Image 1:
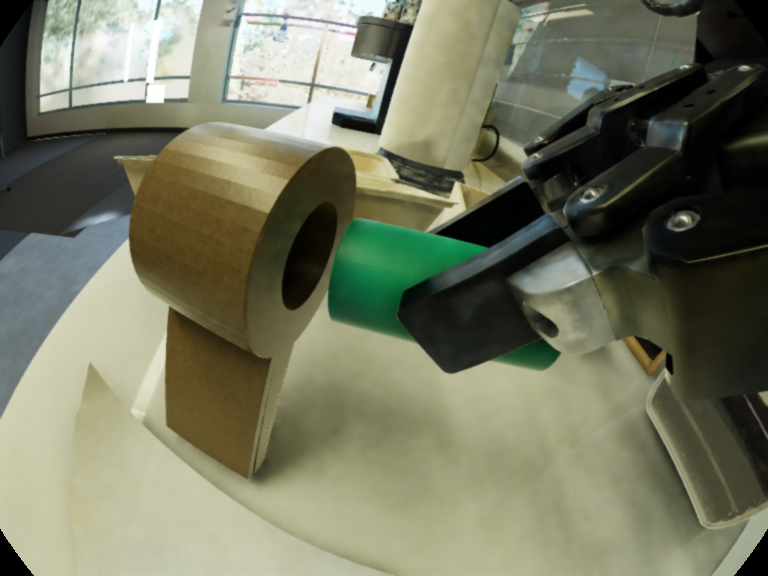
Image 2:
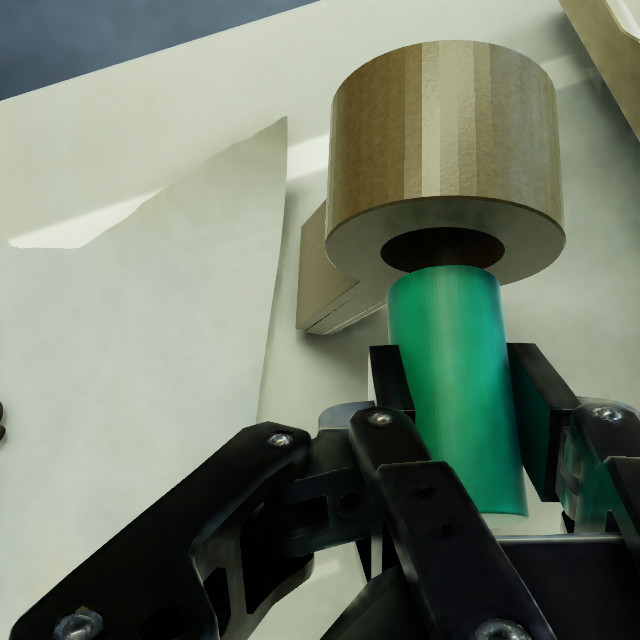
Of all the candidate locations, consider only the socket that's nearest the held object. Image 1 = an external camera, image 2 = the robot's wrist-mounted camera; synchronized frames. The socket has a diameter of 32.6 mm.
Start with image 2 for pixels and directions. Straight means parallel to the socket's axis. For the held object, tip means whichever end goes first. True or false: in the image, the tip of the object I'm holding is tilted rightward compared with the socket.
False

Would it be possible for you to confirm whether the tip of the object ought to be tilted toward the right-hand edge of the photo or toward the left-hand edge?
It ought to be tilted toward the right-hand edge.

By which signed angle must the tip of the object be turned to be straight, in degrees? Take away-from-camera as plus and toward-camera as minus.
-6°

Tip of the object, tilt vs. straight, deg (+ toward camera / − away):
-6°
